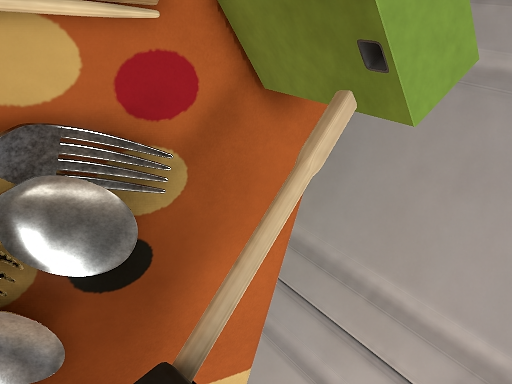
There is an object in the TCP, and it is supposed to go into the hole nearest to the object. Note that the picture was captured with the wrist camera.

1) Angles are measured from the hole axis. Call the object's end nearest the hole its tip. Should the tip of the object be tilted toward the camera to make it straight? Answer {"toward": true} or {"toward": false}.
{"toward": true}
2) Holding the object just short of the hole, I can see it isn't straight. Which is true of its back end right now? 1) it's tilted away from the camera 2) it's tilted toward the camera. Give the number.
2
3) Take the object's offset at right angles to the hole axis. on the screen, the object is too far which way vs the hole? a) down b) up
a
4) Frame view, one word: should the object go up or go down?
up
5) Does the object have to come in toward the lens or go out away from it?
in
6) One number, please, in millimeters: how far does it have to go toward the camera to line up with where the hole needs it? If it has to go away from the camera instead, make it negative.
+4.2 mm
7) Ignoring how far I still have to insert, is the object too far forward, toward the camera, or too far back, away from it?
It's too far back.
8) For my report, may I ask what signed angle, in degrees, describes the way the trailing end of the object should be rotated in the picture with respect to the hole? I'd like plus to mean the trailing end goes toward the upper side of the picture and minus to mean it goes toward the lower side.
+11°
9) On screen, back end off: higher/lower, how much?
Lower, 11°
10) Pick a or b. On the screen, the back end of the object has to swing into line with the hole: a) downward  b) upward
b
